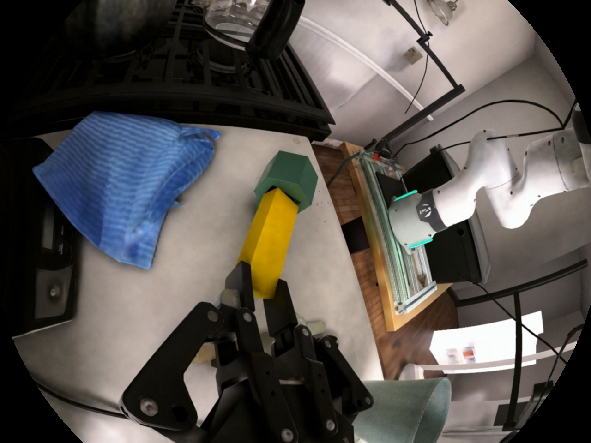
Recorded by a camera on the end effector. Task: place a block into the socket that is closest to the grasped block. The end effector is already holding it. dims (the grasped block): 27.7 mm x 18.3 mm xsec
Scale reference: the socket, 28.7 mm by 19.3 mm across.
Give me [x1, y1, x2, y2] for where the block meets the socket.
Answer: [180, 140, 350, 310]
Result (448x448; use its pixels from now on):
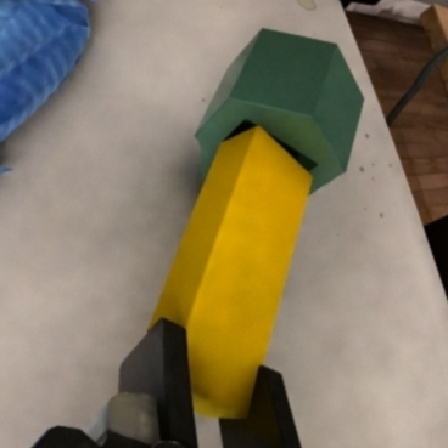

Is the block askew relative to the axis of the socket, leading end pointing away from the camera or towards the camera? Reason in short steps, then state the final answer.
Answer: If it were straight, the block would be seen about 54° from end-on
It's seen about 52° from end-on
Its rear end leans 54 - 52 = 2° towards the camera, so its leading end points away from the camera
=> away

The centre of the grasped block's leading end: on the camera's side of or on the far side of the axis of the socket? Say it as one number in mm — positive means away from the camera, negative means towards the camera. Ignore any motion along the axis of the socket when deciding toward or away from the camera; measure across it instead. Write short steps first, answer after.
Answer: Leading end at [267, 159], socket at [268, 154]
Gap along the axis ≈ 2.0 mm
Pushed straight in, it lands at [269, 154]
Its miss has a component of 0.3 px towards the camera
Scale that way ≈ 1.79 px/mm
Offset = 0.3 / 1.79 = 0.2 mm
=> -0.2

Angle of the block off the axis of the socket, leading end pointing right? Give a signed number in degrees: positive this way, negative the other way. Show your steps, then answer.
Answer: Leading end at [267, 159]
50 mm back along its center line: [223, 291]
If it were straight, that would be at [219, 293]
The difference has a component of 3.6 px right
At about 3.53 px/mm, that's 3.6 / 3.53 = 1.0 mm
Its rear end leans asin(1.0 / 50) = 1° that way, so its leading end points left
=> -1

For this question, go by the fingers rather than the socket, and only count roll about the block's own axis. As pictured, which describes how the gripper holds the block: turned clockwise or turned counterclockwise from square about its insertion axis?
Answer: It's held turned clockwise from square.

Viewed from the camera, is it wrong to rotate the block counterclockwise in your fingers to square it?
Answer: No

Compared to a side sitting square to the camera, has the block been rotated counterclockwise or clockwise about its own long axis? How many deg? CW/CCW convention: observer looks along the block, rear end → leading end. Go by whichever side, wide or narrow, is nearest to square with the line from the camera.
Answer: clockwise, 36°

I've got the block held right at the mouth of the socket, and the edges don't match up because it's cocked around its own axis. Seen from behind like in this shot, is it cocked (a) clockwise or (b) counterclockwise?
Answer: a

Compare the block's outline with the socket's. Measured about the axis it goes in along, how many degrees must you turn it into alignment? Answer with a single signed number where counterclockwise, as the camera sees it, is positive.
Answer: +16 degrees
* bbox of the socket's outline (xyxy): [218, 118, 318, 186]
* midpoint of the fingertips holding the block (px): [201, 368]
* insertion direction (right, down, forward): [0.24, -0.82, 0.53]
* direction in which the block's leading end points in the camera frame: [0.21, -0.80, 0.56]
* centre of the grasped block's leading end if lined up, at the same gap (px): [266, 159]
